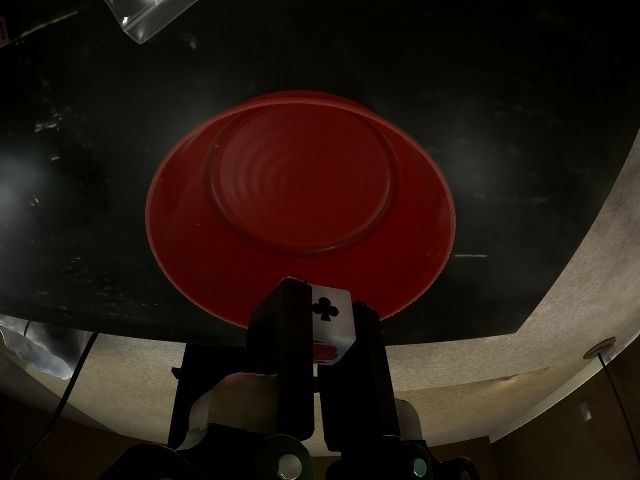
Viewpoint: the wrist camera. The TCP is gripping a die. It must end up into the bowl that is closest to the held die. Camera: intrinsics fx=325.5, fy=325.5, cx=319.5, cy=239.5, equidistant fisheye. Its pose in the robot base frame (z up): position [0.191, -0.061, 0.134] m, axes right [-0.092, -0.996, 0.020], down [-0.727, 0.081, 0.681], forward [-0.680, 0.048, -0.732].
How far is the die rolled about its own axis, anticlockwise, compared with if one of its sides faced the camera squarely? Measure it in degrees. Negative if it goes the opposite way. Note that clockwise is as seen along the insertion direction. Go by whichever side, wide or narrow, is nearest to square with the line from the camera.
-17

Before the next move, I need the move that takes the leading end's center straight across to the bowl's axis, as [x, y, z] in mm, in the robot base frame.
[-12.3, 7.1, 0.0]

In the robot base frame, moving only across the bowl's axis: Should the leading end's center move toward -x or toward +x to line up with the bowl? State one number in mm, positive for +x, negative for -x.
-12.3

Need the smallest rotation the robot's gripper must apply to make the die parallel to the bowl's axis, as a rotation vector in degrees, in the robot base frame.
[-1, 0, 0]

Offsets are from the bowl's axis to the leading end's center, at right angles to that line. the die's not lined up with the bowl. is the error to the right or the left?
to the right

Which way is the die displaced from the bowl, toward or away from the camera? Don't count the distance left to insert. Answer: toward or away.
toward

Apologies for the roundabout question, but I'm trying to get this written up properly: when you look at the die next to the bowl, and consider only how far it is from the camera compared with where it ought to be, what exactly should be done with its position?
Move it farther from the camera
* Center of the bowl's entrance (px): (298, 256)
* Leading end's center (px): (314, 301)
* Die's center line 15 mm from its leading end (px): (316, 349)
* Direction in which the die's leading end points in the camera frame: [-0.03, -0.68, 0.73]
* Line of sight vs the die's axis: 54 degrees

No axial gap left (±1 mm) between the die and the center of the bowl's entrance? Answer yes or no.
No
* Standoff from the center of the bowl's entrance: 30.3 mm
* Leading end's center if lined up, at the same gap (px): (296, 326)
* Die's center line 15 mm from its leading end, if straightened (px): (315, 348)
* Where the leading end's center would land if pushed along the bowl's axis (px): (314, 230)
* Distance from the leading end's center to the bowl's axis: 14.2 mm
